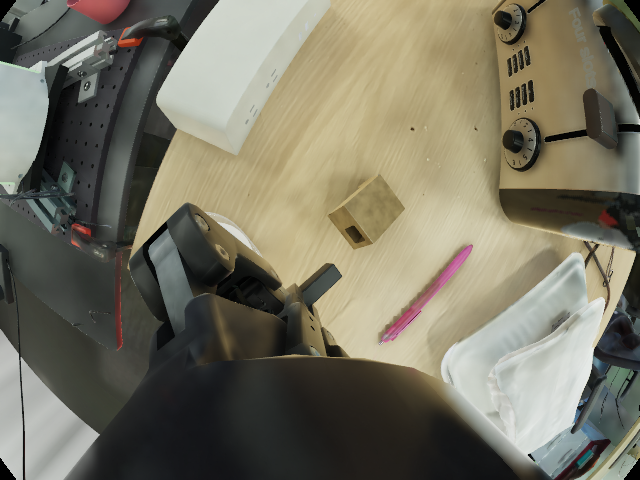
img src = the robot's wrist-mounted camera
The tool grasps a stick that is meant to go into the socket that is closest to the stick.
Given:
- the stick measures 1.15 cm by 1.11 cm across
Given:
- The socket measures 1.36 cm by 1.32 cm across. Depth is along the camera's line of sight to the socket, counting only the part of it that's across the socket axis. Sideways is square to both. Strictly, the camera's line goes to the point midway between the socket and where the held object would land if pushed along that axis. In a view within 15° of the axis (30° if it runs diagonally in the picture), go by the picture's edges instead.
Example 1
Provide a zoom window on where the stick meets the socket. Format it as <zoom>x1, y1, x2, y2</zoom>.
<zoom>290, 190, 420, 320</zoom>
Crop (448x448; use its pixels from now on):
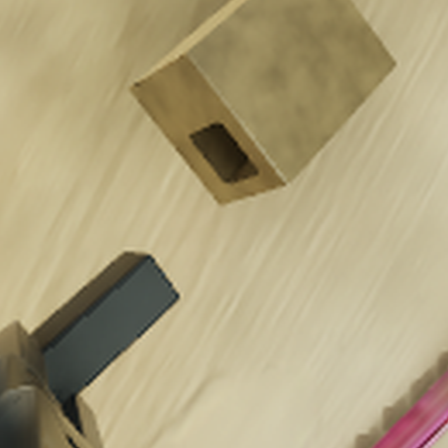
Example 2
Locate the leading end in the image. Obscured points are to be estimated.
(154, 273)
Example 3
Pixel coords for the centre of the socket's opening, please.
(223, 154)
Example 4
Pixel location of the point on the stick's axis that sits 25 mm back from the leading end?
(56, 361)
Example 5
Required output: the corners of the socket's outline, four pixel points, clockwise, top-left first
(187, 135), (220, 120), (261, 173), (226, 186)
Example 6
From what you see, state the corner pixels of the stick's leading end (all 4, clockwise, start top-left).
(124, 248), (151, 251), (184, 298), (156, 293)
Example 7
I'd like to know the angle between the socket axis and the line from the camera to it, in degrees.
57.5°
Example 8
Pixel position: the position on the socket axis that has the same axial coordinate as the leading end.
(128, 247)
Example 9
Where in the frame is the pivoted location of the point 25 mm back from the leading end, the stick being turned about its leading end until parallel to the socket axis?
(63, 363)
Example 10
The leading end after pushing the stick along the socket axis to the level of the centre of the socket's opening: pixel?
(247, 177)
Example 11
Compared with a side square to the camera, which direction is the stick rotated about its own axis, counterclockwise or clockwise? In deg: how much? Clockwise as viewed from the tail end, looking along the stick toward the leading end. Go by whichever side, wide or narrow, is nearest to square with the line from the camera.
Clockwise, 21.6°
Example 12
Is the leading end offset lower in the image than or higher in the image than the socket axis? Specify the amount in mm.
Lower, 6.8 mm
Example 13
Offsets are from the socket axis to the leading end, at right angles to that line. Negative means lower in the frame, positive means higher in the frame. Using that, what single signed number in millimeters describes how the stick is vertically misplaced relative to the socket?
-6.8 mm
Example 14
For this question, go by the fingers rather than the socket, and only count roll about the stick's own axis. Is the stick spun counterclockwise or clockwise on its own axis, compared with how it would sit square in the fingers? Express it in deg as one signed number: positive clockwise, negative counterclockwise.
7.1
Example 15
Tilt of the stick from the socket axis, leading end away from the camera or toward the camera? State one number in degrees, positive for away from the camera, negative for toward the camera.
-5.4
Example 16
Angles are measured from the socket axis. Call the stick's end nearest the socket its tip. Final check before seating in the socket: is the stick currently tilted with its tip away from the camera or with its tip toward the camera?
It is tilted with its tip 5.4° toward the camera.
